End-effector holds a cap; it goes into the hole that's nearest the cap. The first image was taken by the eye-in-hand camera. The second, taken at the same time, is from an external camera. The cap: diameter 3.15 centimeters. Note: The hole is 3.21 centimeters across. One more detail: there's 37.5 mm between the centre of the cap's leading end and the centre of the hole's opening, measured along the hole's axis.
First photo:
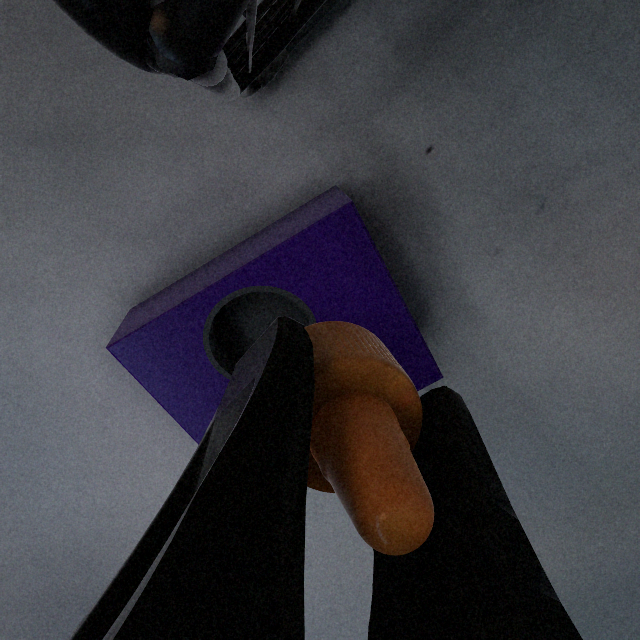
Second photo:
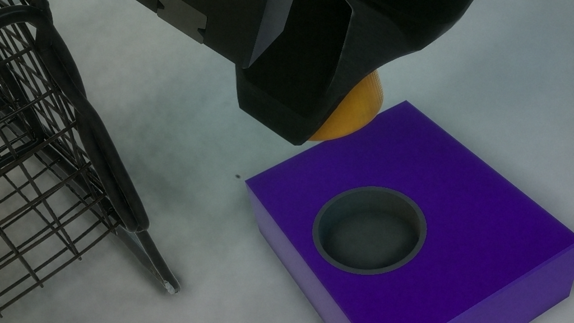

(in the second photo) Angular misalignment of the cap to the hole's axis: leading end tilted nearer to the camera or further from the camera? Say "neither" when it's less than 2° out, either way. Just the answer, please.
nearer
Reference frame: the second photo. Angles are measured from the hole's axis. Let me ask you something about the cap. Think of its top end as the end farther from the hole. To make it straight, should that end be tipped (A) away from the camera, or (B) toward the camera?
B
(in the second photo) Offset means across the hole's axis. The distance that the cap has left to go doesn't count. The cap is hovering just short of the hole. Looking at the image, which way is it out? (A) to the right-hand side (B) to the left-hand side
B
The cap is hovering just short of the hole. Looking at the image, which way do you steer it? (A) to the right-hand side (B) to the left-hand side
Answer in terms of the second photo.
A
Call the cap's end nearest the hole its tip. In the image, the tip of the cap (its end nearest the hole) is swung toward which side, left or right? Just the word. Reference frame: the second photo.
right
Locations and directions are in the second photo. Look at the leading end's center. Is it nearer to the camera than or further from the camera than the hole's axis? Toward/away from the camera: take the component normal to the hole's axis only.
further
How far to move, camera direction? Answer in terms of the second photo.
15.4 mm toward the camera.
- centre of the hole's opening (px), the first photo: (261, 339)
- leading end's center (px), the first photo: (328, 384)
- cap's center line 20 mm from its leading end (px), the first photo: (352, 431)
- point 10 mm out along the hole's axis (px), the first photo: (262, 355)
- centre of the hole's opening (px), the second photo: (368, 227)
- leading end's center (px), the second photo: (330, 107)
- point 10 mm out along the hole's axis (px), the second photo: (366, 206)
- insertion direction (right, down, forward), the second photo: [0.16, 0.71, 0.68]
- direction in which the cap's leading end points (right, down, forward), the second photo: [0.27, 0.75, 0.60]
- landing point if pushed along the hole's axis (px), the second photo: (343, 194)
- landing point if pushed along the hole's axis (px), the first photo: (310, 315)
